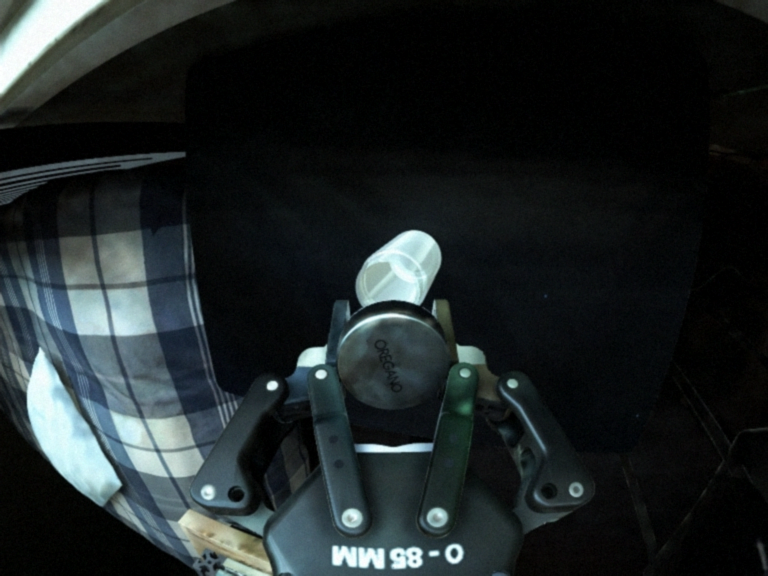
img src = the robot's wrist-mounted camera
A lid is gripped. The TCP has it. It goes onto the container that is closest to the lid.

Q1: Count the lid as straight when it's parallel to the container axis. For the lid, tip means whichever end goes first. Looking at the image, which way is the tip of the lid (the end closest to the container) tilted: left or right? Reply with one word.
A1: left

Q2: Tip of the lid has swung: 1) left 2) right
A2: 1

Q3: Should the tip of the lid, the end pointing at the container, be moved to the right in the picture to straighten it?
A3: Yes

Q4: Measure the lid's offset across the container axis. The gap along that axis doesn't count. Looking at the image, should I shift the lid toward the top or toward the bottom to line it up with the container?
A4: Shift it toward the top of the image.

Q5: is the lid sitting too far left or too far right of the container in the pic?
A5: too far right

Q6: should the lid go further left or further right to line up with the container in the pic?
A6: further left
